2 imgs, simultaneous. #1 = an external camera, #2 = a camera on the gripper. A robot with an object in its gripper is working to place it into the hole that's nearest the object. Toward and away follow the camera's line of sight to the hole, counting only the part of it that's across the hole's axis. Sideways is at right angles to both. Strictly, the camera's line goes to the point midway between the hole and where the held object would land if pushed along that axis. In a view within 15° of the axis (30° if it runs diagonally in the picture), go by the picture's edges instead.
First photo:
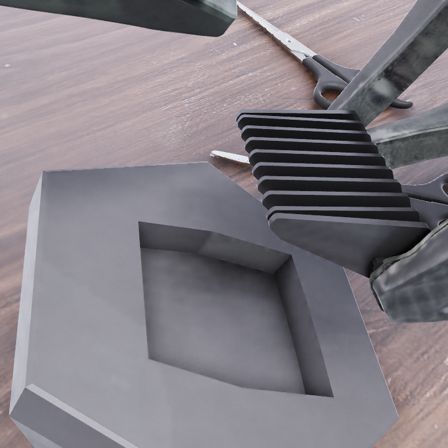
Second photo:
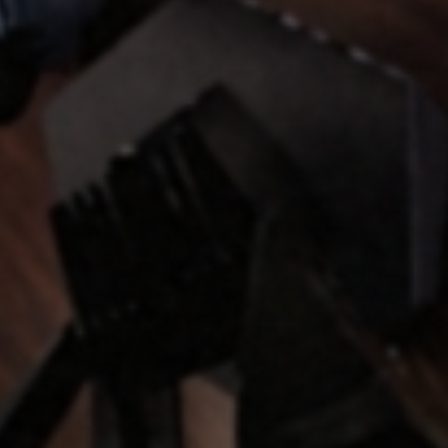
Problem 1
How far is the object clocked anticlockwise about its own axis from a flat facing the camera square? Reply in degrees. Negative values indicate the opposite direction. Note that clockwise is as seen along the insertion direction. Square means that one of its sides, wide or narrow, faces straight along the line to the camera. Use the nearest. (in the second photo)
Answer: -24.8
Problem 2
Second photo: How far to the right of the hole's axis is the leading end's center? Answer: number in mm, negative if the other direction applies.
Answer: 4
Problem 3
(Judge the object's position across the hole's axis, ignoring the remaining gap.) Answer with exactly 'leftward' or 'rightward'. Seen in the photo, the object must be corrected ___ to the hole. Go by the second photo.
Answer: leftward
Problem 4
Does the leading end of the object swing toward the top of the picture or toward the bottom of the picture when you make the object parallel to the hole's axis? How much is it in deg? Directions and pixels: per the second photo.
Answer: 1.9 degrees down
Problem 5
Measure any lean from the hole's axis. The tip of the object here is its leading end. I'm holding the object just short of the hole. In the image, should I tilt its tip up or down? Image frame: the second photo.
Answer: Down
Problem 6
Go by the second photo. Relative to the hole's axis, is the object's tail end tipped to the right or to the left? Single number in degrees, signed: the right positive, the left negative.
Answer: 7.1
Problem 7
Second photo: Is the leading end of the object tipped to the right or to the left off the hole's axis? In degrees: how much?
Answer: 7.1 degrees left
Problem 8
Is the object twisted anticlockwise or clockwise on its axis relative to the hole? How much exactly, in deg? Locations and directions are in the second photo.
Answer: 3.2 degrees clockwise
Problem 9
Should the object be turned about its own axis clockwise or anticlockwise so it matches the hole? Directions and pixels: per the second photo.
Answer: anticlockwise
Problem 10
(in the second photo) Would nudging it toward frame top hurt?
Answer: No
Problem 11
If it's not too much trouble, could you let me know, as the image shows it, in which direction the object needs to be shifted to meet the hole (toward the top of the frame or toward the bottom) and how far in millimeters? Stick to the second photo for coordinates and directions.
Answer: Toward the top of the frame, 3 mm
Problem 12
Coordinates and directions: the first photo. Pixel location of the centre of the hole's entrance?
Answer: (236, 303)
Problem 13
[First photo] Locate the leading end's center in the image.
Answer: (329, 217)
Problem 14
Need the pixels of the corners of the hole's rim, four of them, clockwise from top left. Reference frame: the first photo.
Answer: (137, 208), (292, 255), (335, 397), (149, 377)
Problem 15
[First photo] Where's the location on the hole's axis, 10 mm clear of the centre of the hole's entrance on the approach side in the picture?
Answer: (255, 283)
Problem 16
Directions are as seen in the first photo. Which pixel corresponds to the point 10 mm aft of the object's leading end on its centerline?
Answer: (358, 188)
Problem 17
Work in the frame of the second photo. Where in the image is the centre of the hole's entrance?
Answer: (215, 206)
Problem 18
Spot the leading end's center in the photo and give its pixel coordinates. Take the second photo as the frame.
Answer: (180, 259)
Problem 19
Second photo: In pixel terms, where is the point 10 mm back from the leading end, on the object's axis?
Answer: (169, 275)
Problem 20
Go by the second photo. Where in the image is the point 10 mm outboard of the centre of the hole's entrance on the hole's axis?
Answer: (203, 215)
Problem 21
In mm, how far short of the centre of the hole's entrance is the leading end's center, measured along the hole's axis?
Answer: 37 mm
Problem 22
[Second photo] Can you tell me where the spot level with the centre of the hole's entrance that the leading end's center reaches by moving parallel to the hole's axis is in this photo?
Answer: (228, 216)
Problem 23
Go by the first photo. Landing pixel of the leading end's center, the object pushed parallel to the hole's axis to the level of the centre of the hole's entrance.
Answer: (248, 301)
